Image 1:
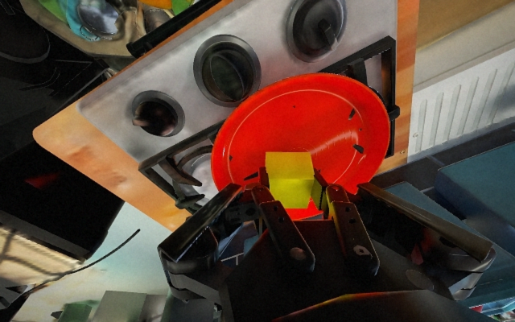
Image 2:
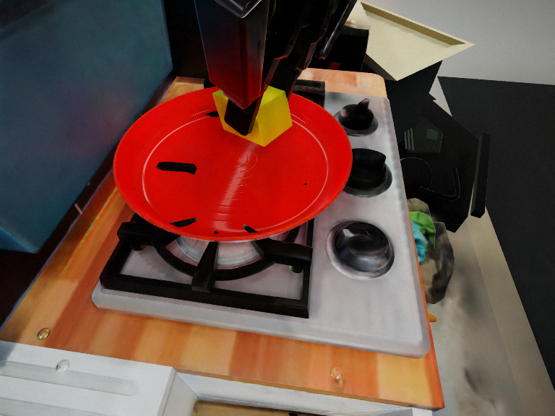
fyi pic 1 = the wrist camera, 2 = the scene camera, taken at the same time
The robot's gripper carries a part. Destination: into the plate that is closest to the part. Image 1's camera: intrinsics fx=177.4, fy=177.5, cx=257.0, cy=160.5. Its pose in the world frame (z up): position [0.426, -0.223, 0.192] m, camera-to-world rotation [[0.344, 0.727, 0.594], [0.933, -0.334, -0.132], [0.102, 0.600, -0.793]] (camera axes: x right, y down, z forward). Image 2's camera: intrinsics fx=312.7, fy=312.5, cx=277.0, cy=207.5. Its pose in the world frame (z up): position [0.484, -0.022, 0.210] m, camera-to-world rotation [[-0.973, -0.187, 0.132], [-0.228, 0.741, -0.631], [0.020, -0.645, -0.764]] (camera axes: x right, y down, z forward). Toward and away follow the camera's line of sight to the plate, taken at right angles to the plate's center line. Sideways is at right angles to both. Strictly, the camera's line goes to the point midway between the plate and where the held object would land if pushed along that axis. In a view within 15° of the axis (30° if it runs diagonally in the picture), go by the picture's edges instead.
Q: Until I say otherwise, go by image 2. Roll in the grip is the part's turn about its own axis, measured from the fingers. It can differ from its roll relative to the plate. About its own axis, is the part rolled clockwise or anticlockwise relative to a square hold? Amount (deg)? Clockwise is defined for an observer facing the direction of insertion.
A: clockwise, 1 degree

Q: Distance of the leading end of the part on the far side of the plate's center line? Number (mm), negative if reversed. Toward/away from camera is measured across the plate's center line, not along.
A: 8.7

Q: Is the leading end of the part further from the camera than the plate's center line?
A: yes

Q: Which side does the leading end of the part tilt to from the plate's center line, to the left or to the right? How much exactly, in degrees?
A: left, 3 degrees

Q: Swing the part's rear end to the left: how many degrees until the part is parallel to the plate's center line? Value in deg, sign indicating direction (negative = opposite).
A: 3

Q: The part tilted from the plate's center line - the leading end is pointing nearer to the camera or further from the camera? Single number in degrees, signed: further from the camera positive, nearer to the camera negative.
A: -5

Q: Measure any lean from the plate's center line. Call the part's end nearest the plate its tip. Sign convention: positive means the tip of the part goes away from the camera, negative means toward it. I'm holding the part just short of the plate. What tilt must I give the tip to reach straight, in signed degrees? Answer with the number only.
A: 5

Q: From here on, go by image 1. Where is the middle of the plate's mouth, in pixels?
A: (300, 168)

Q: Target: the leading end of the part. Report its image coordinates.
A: (285, 168)

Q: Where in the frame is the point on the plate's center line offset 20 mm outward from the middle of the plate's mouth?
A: (306, 181)

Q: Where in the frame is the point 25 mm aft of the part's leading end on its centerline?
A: (289, 187)

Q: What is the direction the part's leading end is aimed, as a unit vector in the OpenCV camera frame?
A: [0.00, -0.62, 0.79]

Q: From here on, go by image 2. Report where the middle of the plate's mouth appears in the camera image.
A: (236, 144)

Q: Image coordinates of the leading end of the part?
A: (258, 127)

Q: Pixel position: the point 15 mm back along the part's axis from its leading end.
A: (259, 109)

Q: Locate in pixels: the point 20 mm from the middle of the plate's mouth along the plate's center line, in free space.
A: (233, 122)

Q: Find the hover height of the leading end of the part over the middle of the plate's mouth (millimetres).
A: 8.6 mm

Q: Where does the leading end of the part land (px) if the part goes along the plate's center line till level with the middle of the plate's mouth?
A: (258, 136)

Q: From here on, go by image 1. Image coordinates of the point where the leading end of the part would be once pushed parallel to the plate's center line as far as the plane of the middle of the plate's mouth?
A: (283, 162)
